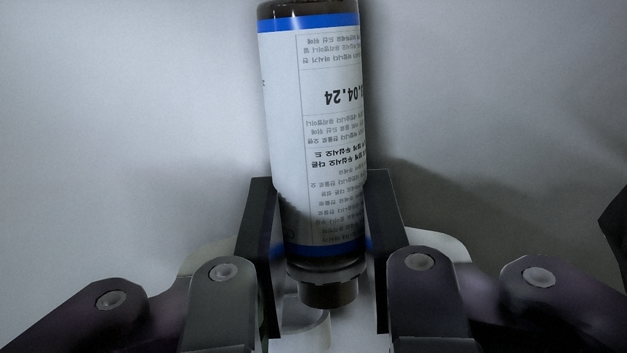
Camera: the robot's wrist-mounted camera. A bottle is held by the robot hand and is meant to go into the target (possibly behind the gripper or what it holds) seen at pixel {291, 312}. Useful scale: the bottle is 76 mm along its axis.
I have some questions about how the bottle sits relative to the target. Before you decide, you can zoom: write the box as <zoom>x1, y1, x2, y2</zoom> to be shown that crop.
<zoom>200, 13, 540, 353</zoom>
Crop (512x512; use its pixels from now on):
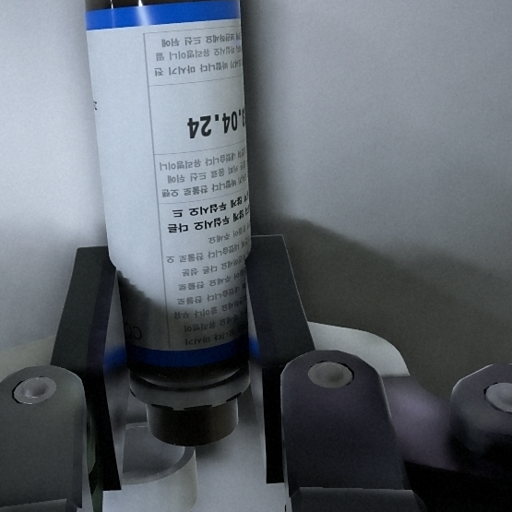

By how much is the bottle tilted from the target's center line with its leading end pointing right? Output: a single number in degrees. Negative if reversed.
-1

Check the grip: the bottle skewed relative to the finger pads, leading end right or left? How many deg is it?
0 degrees

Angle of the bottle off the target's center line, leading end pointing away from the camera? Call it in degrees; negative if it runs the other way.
0

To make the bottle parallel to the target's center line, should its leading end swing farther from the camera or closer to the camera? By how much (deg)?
0 degrees

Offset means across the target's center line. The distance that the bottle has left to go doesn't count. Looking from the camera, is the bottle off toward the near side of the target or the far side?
Near side

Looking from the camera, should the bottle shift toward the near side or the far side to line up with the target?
Far side

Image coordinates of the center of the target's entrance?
[136, 451]

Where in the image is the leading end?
[193, 423]

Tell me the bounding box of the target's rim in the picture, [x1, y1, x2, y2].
[89, 426, 184, 479]

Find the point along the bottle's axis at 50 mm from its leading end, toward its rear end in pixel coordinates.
[172, 149]

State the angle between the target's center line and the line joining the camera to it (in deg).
59 degrees

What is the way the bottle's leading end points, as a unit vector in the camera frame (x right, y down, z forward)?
[0.08, 0.96, 0.28]

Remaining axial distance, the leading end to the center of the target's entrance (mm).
6 mm

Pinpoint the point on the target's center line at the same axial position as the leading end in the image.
[133, 424]

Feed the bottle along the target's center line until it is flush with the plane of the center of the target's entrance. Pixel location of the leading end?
[196, 450]

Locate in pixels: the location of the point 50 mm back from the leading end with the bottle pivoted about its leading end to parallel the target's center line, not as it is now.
[164, 149]
